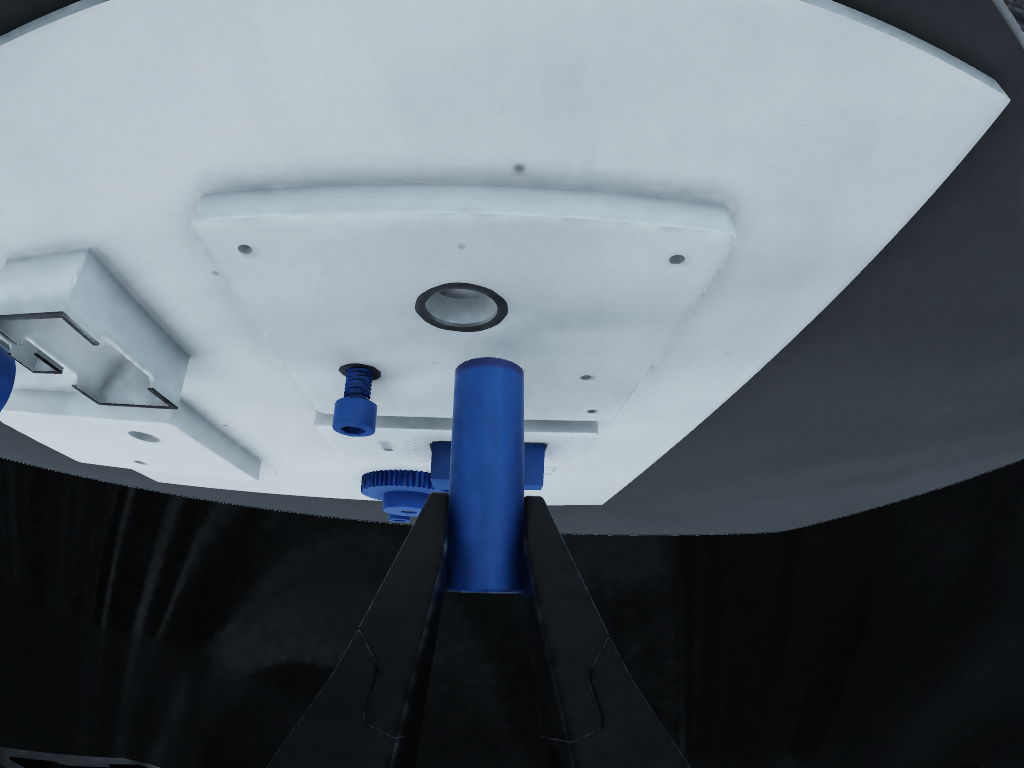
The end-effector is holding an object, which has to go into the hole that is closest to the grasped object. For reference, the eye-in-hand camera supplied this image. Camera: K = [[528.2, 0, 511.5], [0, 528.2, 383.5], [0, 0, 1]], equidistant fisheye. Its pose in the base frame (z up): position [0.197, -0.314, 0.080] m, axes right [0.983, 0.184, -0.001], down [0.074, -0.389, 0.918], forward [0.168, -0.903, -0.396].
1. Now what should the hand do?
Shift the object 7.2 mm to the left and 5.3 mm toward the viewer. Then push it straight in.
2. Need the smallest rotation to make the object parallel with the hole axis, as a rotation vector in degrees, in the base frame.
[0, 0, 0]
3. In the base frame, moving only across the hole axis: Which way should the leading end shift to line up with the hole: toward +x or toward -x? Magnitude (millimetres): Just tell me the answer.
-x, 7.7 mm
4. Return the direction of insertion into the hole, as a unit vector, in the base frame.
[0.00, 0.00, -1.00]
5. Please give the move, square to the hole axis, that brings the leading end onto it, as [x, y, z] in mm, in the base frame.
[-7.7, 4.5, 0.0]
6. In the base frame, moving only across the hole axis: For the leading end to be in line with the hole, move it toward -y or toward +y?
+y
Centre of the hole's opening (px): (461, 309)
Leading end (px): (489, 371)
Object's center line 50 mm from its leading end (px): (484, 592)
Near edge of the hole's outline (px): (460, 288)
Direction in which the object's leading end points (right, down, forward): [0.01, -0.92, 0.40]
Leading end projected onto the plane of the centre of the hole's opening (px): (490, 321)
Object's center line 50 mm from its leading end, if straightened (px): (486, 592)
